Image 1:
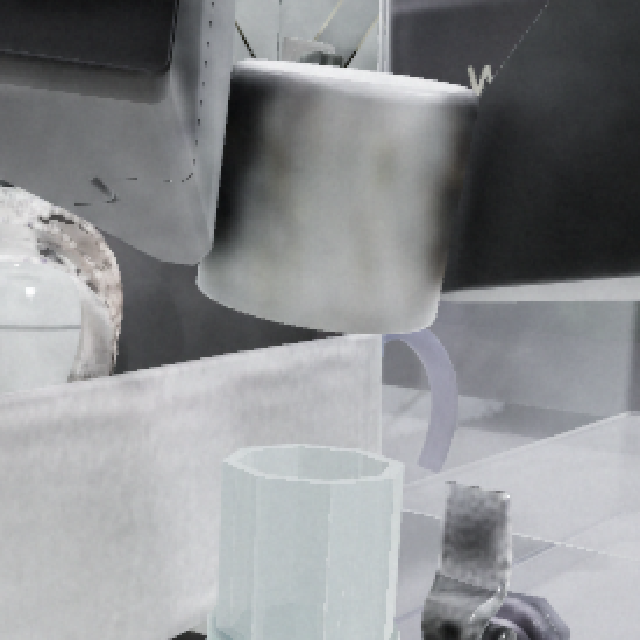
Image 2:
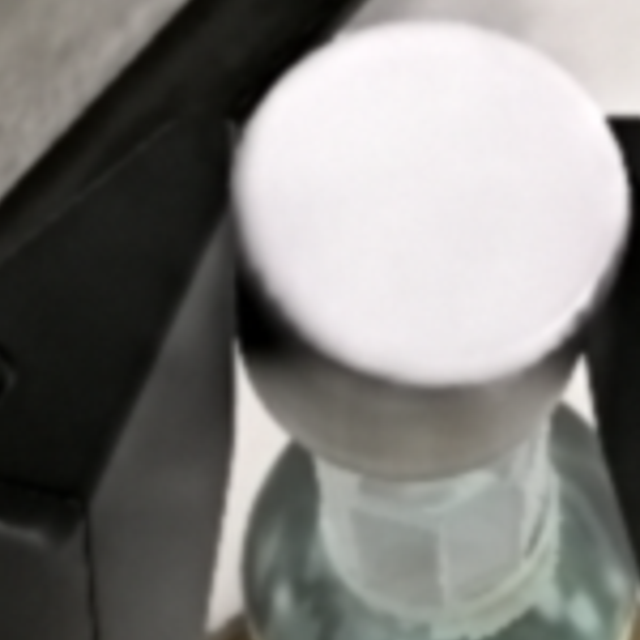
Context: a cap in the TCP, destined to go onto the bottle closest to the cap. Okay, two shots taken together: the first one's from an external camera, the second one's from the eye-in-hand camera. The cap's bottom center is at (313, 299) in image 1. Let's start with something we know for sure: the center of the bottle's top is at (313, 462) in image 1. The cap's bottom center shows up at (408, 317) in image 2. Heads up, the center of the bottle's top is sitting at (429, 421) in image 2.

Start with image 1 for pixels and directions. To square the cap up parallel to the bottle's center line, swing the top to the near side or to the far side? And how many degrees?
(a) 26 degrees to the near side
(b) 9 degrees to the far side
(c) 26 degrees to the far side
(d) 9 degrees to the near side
b
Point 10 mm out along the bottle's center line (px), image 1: (318, 362)
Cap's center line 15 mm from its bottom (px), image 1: (342, 142)
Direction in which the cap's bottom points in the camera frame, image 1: [-0.11, 0.93, 0.35]
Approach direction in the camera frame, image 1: [-0.02, 0.98, 0.18]
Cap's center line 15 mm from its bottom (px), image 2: (424, 231)
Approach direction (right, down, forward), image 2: [0.11, 0.66, 0.74]
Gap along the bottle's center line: 16.1 mm
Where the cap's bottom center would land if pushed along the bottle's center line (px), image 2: (418, 420)
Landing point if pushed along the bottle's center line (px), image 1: (305, 462)
